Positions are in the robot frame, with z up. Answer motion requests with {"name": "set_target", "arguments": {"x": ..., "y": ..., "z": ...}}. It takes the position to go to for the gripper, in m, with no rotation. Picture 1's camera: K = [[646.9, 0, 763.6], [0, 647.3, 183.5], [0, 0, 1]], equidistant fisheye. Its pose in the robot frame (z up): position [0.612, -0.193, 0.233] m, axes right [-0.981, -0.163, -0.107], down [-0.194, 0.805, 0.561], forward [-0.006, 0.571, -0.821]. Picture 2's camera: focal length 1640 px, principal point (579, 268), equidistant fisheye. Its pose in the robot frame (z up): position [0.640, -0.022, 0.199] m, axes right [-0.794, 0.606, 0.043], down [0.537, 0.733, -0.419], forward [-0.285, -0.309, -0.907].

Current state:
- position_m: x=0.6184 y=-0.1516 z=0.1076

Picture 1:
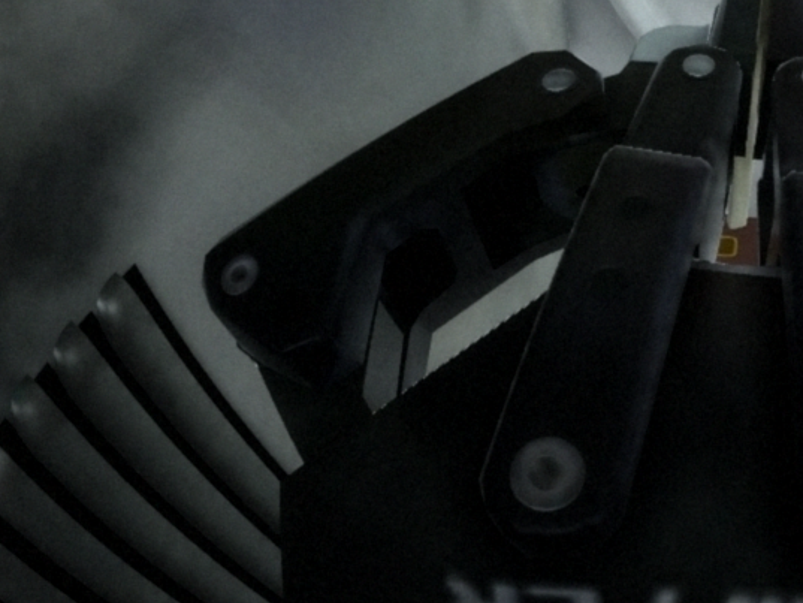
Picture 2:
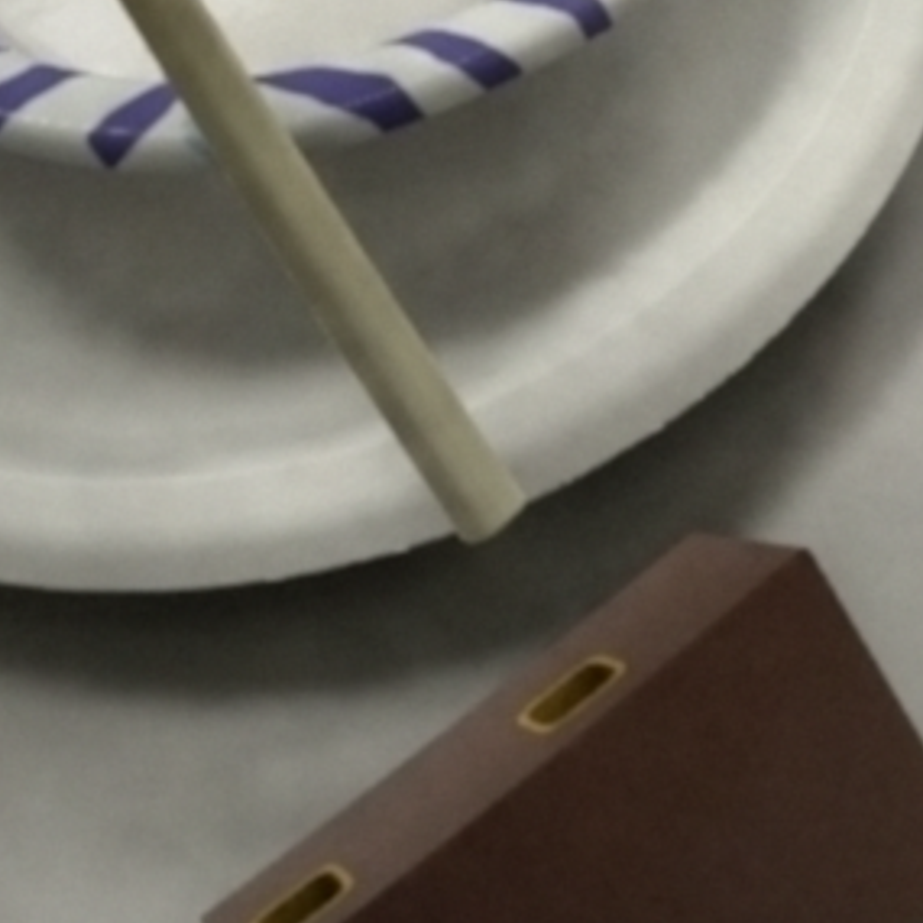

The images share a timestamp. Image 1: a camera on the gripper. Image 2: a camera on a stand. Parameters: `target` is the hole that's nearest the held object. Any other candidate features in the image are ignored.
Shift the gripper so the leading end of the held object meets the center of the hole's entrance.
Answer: {"name": "set_target", "arguments": {"x": 0.6218, "y": -0.1361, "z": 0.1032}}
